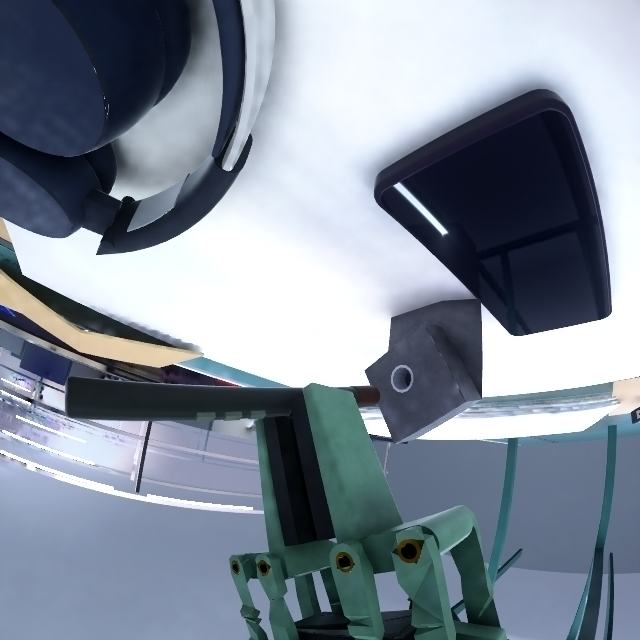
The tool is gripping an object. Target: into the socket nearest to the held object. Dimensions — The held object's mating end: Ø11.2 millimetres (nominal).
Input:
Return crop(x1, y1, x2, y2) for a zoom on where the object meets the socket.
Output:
crop(340, 330, 440, 430)
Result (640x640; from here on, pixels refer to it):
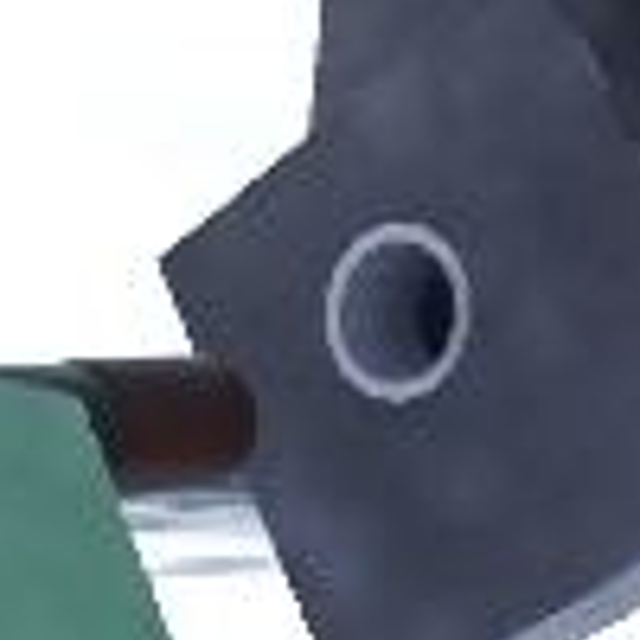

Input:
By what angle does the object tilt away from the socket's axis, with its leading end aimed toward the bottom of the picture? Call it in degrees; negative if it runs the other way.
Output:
-1.7

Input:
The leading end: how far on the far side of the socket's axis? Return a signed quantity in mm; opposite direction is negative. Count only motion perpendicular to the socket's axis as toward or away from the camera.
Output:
-0.6

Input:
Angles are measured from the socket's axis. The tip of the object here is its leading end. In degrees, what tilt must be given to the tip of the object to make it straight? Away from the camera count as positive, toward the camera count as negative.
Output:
-10.0°

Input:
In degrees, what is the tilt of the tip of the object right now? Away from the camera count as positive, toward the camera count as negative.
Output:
+10.0°
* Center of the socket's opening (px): (396, 311)
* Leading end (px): (205, 421)
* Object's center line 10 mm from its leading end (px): (139, 427)
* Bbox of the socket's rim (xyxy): [339, 239, 455, 384]
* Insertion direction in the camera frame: [0.77, 0.16, 0.62]
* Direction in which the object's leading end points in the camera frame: [0.65, 0.15, 0.74]
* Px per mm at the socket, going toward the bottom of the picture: 10.9
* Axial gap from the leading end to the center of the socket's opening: 27.0 mm
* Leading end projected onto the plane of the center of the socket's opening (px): (399, 416)
